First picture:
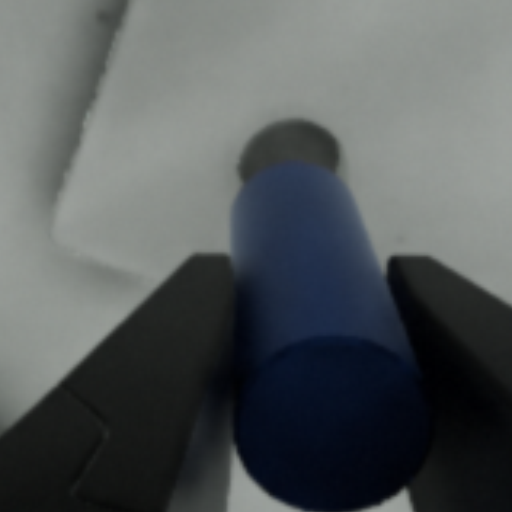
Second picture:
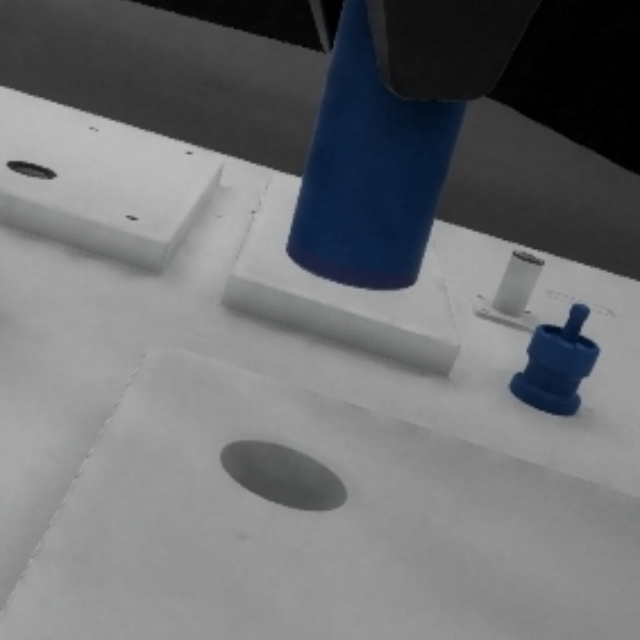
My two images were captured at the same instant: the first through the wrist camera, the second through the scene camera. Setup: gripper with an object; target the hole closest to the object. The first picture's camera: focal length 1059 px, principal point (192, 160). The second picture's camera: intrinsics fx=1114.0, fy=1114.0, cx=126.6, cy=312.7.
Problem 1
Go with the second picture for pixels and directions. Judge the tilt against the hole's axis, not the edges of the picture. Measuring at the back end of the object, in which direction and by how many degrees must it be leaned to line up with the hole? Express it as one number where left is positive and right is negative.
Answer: -4°

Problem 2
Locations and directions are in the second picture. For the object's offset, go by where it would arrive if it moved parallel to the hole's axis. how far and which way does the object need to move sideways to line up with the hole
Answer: 1 mm right

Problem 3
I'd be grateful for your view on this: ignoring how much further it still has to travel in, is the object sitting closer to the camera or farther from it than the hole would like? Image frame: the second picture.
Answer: farther

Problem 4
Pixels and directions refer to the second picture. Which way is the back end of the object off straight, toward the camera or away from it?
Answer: Toward the camera, by 2°.

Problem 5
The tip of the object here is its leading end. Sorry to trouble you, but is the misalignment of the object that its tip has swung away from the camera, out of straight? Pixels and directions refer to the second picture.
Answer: Yes

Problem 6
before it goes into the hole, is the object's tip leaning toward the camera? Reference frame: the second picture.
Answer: no
